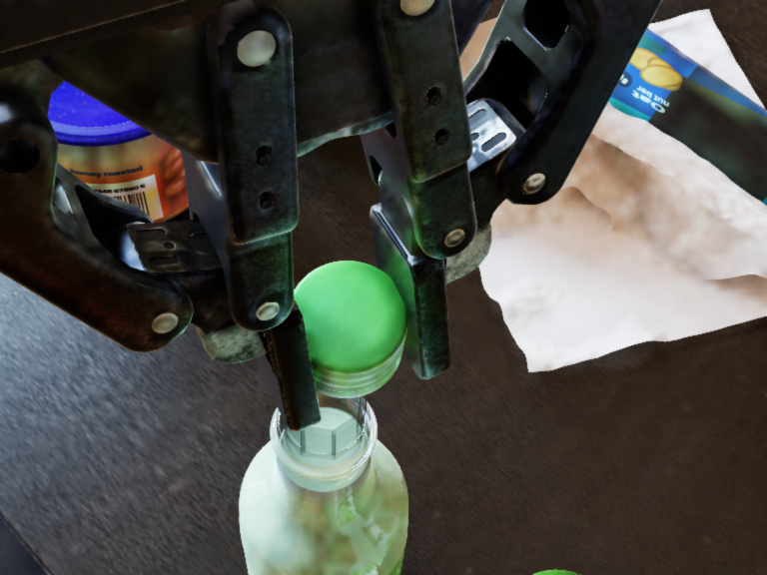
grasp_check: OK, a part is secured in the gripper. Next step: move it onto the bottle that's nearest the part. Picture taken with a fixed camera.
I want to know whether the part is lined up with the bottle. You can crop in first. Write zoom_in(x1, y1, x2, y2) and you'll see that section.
zoom_in(230, 250, 460, 480)
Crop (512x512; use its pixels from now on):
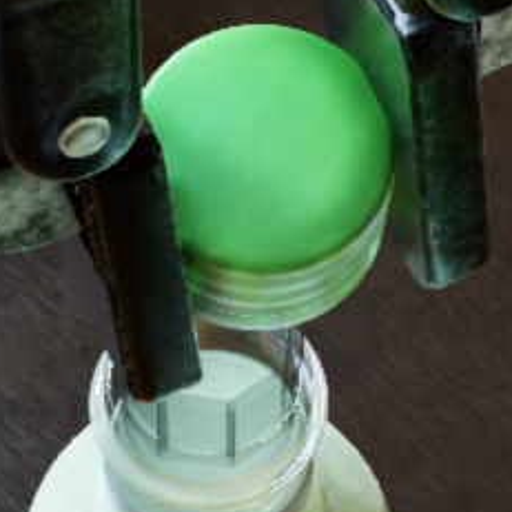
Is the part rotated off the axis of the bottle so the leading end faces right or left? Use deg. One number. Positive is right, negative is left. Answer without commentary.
-1
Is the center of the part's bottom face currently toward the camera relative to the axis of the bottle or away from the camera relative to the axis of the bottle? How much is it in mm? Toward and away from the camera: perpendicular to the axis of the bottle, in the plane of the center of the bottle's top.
Away, 8 mm
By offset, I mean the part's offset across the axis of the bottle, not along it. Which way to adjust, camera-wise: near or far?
Near.
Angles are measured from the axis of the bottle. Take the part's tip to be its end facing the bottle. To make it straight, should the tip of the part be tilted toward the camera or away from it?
The tip should be tilted 10° toward the camera.
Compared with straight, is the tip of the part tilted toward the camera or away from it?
The tip is tilted 10° away from the camera.
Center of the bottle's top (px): [208, 323]
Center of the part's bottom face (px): [256, 208]
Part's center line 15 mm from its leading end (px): [262, 155]
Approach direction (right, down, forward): [-0.04, 0.54, 0.84]
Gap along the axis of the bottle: 10 mm
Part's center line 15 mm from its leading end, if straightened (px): [258, 131]
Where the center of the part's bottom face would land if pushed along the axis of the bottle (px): [254, 256]
